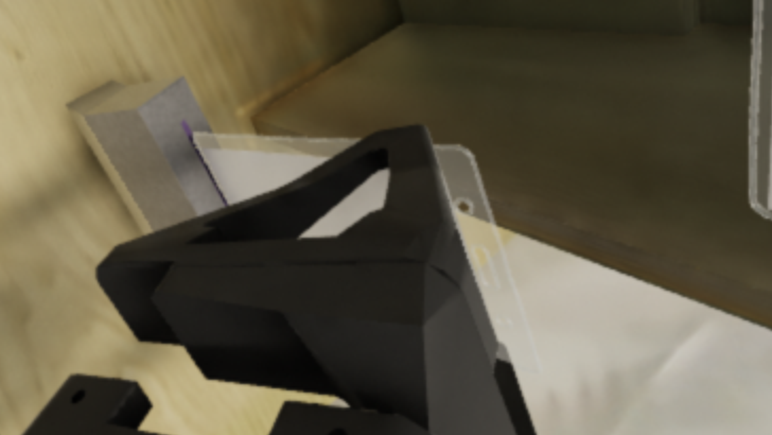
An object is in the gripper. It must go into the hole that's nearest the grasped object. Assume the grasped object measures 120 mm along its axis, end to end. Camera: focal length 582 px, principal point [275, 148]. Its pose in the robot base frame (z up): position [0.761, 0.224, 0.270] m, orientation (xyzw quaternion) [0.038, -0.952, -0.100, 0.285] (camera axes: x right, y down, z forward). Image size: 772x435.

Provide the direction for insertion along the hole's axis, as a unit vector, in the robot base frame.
[0.21, 0.23, -0.95]

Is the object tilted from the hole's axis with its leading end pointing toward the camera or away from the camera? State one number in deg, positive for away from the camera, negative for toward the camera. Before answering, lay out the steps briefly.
Leading end at [232, 211]
50 mm back along its center line: [316, 229]
If it were straight, that would be at [327, 218]
The difference has a component of 9.6 px toward the camera
At about 1.85 px/mm, that's 9.6 / 1.85 = 5.2 mm
Its back end leans asin(5.2 / 50) = 6° that way, so its leading end points away from the camera
Answer: 6

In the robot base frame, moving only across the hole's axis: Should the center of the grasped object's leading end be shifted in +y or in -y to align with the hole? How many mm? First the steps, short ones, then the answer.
Move down in the image ≈ 0.5 mm, along [0.11, 0.96, 0.26]
Move away from the camera ≈ 3.5 mm, along [-0.97, 0.16, -0.18]
y: 0.5 × 0.96 + 3.5 × 0.16 = 1.0 mm
Answer: +y, 1.0 mm

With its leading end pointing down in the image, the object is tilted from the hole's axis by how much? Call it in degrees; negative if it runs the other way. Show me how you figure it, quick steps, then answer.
Leading end at [232, 211]
50 mm back along its center line: [316, 229]
If it were straight, that would be at [327, 218]
The difference has a component of 11.5 px down in the image
At about 2.93 px/mm, that's 11.5 / 2.93 = 3.9 mm
Its back end leans asin(3.9 / 50) = 4° that way, so its leading end points up in the image
Answer: -4

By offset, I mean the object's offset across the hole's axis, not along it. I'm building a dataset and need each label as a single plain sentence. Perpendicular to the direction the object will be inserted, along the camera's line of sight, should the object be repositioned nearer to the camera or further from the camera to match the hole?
It should be repositioned further from the camera.

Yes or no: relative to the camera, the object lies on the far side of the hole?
No

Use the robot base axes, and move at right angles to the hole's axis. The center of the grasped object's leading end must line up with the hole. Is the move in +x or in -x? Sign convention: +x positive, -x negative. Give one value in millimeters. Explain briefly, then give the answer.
Move down in the image ≈ 0.5 mm, along [0.11, 0.96, 0.26]
Move away from the camera ≈ 3.5 mm, along [-0.97, 0.16, -0.18]
x: 0.5 × 0.11 + 3.5 × -0.97 = -3.3 mm
Answer: -3.3

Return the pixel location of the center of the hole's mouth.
[232, 212]

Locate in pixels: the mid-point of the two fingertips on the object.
[445, 246]

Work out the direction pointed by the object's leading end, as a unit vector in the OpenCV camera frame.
[-0.63, -0.04, 0.77]

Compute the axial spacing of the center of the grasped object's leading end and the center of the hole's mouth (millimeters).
3.8 mm

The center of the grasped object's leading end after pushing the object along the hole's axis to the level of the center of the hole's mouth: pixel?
[225, 210]
